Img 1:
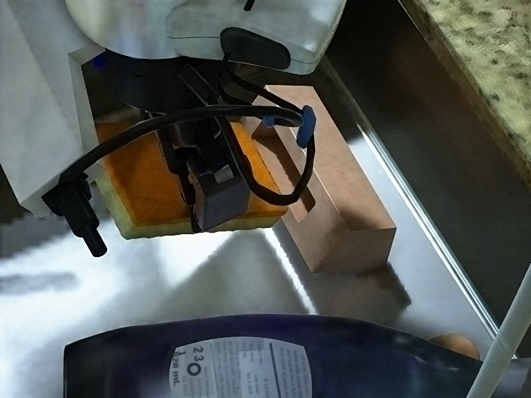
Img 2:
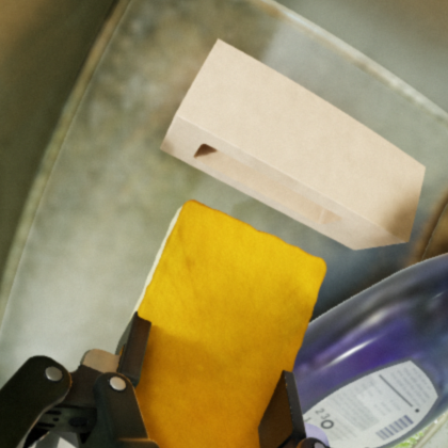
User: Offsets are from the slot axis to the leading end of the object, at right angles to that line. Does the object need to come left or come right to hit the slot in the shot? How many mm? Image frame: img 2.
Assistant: Left, 2.5 mm
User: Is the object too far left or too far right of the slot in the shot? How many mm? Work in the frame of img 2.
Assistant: Right, 2.5 mm
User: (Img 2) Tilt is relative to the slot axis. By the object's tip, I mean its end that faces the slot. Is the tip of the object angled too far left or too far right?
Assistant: Too far left
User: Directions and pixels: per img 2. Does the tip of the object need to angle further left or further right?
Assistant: Further right
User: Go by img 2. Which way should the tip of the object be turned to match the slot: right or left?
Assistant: Right
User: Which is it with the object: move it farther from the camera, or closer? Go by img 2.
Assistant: Move it closer to the camera, 2.0 mm.
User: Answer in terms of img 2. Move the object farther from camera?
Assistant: No
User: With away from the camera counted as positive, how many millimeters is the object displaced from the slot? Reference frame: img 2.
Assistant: 2.0 mm
